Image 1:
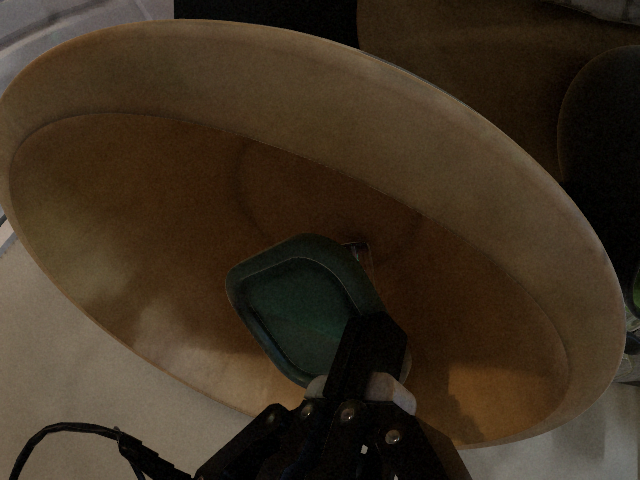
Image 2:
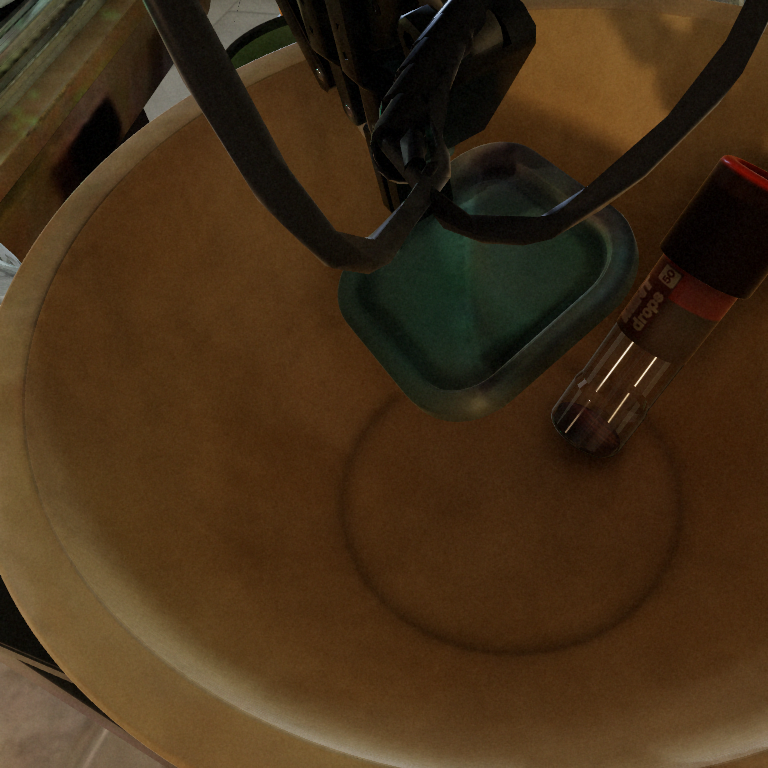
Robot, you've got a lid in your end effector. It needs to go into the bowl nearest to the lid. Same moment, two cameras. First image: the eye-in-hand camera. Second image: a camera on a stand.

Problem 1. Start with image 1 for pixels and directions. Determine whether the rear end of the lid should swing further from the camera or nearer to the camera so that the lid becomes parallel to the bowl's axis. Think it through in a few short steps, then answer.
Leading end at [312, 324]
10 mm back along its center line: [302, 336]
If it were straight, that would be at [306, 341]
The difference has a component of 1.5 px nearer to the camera
At about 0.74 px/mm, that's 1.5 / 0.74 = 2.0 mm
Its rear end leans asin(2.0 / 10) = 12° that way, so its leading end points further from the camera
Final answer: Further
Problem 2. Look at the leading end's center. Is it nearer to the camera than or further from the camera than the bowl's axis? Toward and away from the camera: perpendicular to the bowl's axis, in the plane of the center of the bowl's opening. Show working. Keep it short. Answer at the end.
Image 1: leading end at [312, 324], bowl at [284, 291]
Image 2: leading end at [478, 278], bowl at [504, 372]
Let g be the gap along the axis, d the offset away from image 1's camera, and s the offset to the right in image 1
s ≈ 21.2 mm
In image 1 it looks 10.2 mm out along the axis: 0.88 g + 0.48 d - 0.03 s = 10.2
In image 2 it looks -7.4 mm across the axis (right is positive): 0.92 d + 0.39 s = -7.4
Solving: g = 21.6 mm, d = -17.0 mm
Final answer: Nearer
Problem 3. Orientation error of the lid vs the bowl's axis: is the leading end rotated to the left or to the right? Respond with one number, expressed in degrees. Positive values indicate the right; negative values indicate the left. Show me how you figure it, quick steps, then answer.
Leading end at [312, 324]
10 mm back along its center line: [302, 336]
If it were straight, that would be at [306, 341]
The difference has a component of 6.0 px to the left
At about 2.0 px/mm, that's 6.0 / 2.0 = 3.0 mm
Its rear end leans asin(3.0 / 10) = 17° that way, so its leading end points to the right
Final answer: +17
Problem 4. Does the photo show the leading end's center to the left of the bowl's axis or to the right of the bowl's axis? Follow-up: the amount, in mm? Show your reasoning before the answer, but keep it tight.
Leading end at [312, 324], bowl at [284, 291]
Gap along the axis ≈ 21.5 mm
Pushed straight in, it lands at [324, 291]
Its miss has a component of 36.8 px to the right
Scale that way ≈ 1.74 px/mm
Offset = 36.8 / 1.74 = 21.1 mm
Final answer: 21.1 mm right
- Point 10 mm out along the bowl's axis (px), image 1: [278, 305]
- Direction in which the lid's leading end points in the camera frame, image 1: [0.50, -0.44, 0.75]
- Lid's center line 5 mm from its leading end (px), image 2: [473, 270]
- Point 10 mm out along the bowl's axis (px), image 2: [503, 354]
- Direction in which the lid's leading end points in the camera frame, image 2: [0.45, 0.41, 0.79]
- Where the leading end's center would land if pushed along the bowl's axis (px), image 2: [481, 319]
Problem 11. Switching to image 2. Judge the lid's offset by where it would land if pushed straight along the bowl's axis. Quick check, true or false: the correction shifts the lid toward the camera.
True
